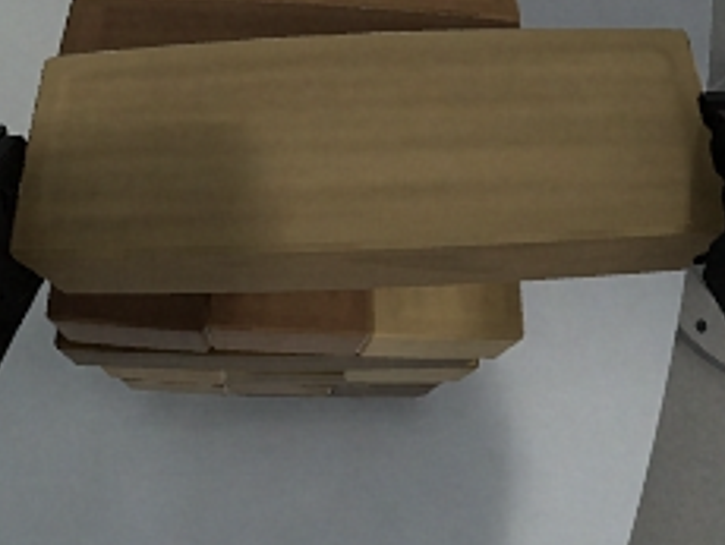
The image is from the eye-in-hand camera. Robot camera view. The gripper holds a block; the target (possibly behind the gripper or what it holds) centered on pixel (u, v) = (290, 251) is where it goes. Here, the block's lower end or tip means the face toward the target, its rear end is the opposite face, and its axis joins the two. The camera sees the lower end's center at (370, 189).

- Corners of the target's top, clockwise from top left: (215, 172), (370, 180), (373, 335), (203, 329)
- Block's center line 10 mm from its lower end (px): (366, 145)
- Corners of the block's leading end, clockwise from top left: (87, 115), (651, 91), (688, 271), (62, 295)
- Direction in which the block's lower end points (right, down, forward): [0.04, 0.41, 0.91]
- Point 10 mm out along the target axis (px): (294, 223)
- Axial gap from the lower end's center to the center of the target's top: 24.8 mm
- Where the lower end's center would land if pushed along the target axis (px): (343, 266)
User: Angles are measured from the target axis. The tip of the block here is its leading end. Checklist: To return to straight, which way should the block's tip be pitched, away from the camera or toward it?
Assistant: The tip should be pitched 4° toward the camera.
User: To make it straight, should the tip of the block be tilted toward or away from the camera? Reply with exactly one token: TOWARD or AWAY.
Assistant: TOWARD
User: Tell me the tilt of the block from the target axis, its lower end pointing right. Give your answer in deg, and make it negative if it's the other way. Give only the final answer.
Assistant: +10
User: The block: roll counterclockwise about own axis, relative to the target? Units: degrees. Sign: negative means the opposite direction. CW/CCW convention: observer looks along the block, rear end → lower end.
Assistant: +1
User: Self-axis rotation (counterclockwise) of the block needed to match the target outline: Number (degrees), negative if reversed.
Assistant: -1
